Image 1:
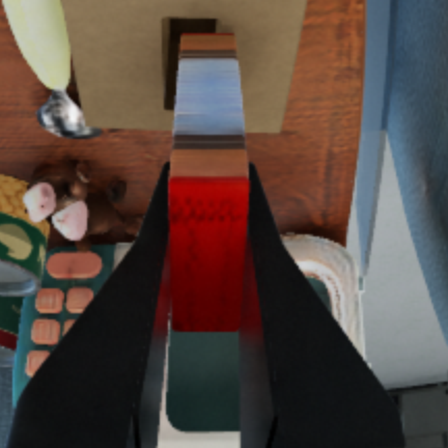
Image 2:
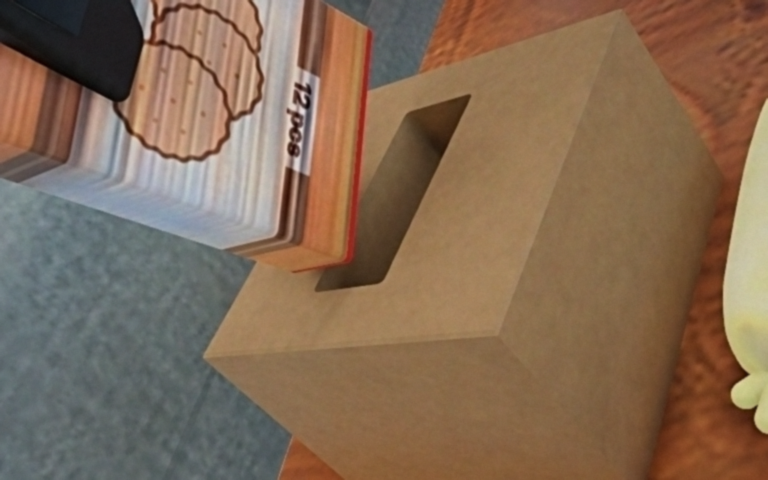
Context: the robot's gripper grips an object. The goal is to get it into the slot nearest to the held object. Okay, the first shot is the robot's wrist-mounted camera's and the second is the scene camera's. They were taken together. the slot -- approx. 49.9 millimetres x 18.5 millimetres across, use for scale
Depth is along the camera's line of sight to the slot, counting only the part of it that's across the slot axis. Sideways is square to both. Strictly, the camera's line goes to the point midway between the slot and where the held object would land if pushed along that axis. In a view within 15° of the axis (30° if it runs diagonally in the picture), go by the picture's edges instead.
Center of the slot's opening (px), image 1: (190, 68)
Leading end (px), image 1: (207, 100)
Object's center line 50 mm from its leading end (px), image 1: (207, 197)
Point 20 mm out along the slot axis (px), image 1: (188, 118)
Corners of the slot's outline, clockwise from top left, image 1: (160, 17), (221, 18), (215, 112), (163, 110)
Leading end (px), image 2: (334, 150)
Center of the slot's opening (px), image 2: (395, 189)
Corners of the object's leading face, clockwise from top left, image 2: (317, 52), (375, 28), (354, 263), (294, 275)
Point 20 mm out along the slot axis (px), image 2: (333, 118)
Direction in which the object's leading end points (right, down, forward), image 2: [0.69, 0.27, 0.68]
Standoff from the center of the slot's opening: 12.9 mm
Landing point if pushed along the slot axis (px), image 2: (373, 194)
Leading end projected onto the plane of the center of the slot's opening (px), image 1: (208, 68)
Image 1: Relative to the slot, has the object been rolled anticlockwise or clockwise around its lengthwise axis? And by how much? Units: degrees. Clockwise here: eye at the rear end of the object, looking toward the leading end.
Anticlockwise, 2°
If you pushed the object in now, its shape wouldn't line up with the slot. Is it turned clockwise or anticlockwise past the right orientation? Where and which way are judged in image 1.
It's turned anticlockwise past it.
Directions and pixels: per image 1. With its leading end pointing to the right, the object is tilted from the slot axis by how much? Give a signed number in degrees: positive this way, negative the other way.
0
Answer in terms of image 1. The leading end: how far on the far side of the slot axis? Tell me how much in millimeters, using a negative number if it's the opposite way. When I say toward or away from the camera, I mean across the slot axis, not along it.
-0.2
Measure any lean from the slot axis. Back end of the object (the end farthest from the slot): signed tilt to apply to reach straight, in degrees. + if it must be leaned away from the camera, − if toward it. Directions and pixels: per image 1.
25°
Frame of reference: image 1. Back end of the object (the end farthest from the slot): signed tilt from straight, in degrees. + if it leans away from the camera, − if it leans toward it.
-25°
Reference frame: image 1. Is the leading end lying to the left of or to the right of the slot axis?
Right
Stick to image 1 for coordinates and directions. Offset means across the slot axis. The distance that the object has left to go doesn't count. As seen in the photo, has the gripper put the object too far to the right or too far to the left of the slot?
It has put it too far to the right.
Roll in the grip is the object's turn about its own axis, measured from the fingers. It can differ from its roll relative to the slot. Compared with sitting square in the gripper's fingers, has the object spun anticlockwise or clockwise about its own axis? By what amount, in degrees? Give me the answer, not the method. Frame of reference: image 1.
Anticlockwise, 1°
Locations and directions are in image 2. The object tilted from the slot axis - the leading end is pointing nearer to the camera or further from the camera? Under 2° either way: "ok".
Further
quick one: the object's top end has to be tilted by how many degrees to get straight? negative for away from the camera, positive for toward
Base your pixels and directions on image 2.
-16°
